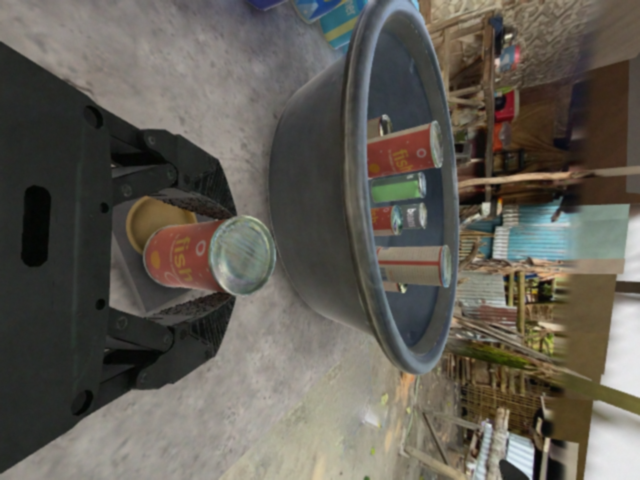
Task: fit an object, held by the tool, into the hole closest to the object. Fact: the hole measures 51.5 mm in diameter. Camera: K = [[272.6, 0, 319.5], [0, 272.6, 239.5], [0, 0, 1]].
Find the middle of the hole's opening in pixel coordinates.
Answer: (165,227)
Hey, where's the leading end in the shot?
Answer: (177,255)
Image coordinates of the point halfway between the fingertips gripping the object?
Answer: (231,255)
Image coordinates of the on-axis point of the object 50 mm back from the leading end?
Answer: (212,255)
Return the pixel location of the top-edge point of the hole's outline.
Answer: (163,196)
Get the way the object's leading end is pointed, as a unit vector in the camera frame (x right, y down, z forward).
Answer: [-0.81, 0.04, 0.58]
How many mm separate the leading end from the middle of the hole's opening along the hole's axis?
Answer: 7.8 mm
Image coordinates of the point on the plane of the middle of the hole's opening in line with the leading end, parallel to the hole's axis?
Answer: (172,255)
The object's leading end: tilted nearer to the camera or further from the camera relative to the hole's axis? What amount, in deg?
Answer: Further, 1°
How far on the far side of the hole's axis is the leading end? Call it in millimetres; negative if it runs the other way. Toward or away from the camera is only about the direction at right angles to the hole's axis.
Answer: 3.7
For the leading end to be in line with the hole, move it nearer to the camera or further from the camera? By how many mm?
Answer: Nearer, 3.7 mm
